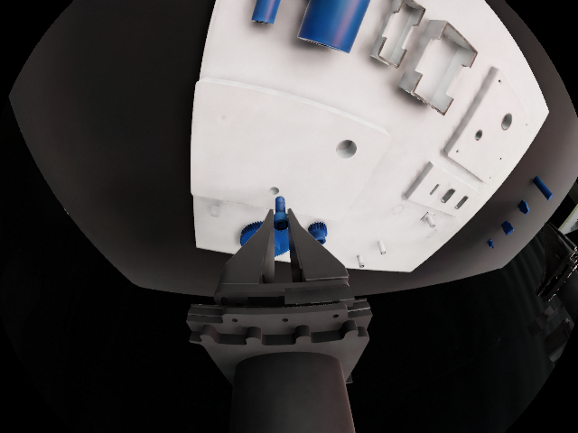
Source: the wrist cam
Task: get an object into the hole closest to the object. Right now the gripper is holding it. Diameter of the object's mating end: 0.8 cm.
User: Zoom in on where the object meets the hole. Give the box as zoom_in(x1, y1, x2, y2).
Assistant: zoom_in(230, 160, 330, 260)
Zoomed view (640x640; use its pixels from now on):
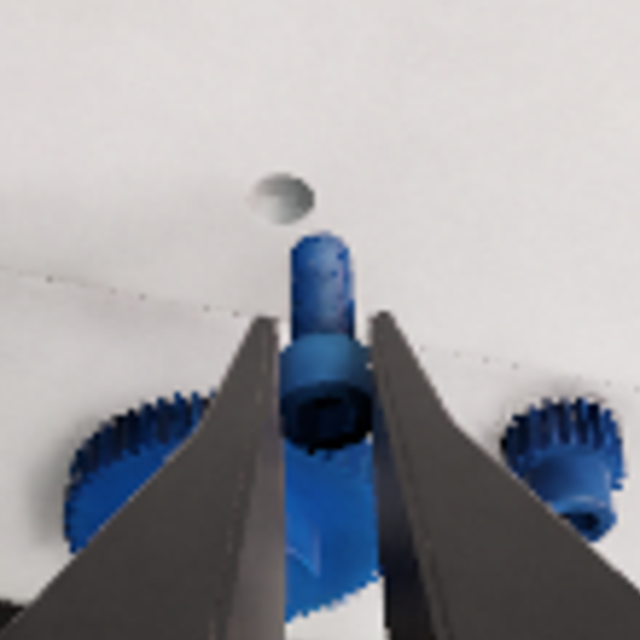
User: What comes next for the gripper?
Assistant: Shift the object 5.4 mm to the left and 2.0 mm further from the camera. Then guide it straight in.
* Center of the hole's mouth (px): (280, 200)
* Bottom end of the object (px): (320, 255)
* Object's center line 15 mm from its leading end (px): (323, 338)
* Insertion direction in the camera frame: [-0.03, -0.73, 0.68]
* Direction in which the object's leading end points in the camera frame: [-0.05, -0.72, 0.69]
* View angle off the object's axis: 42°
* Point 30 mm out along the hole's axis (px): (274, 359)
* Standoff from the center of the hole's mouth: 13.3 mm
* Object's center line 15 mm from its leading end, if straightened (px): (319, 339)
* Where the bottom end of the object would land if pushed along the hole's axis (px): (321, 190)
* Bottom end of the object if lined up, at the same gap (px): (278, 266)
